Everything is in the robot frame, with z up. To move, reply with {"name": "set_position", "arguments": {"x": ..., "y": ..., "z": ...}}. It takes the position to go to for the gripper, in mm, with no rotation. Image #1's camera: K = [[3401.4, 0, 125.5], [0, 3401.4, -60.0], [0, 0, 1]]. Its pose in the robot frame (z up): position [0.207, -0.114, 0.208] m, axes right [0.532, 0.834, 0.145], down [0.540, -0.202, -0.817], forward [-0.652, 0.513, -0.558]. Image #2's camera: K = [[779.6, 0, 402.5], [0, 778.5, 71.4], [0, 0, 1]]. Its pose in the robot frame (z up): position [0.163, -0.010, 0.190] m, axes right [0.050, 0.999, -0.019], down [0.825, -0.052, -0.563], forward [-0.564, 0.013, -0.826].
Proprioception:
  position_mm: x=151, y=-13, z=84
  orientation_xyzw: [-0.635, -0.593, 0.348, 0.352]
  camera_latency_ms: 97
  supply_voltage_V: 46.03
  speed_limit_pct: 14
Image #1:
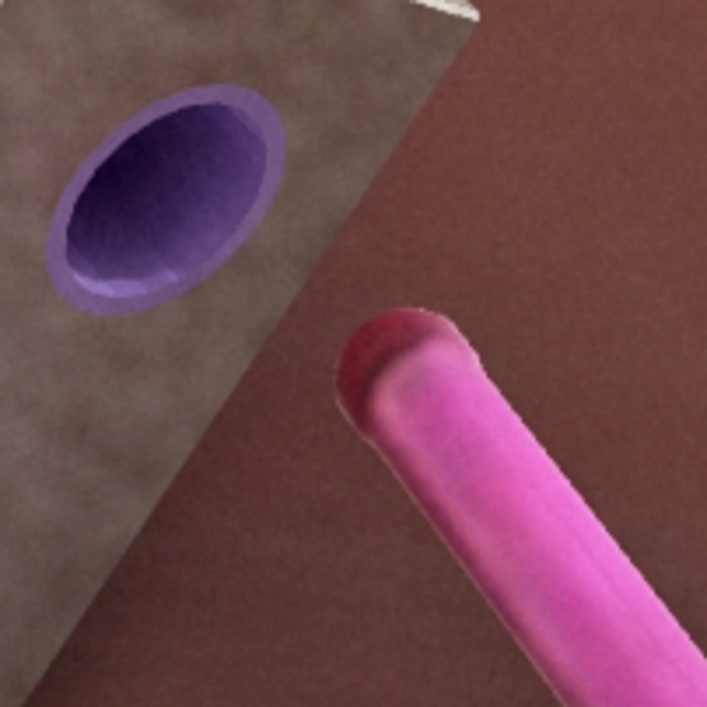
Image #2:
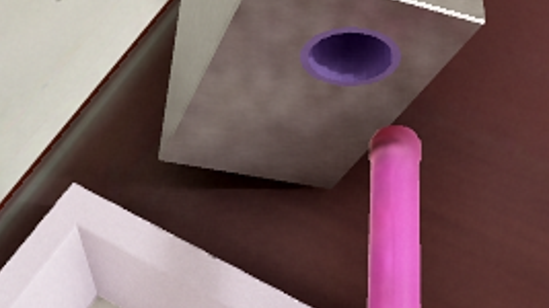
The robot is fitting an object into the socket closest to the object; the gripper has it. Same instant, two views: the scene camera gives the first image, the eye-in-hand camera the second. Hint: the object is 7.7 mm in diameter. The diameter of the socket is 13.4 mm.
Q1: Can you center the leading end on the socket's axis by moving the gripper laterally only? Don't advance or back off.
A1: {"name": "set_position", "arguments": {"x": 151, "y": -19, "z": 87}}
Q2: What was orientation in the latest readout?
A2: [-0.635, -0.593, 0.348, 0.352]
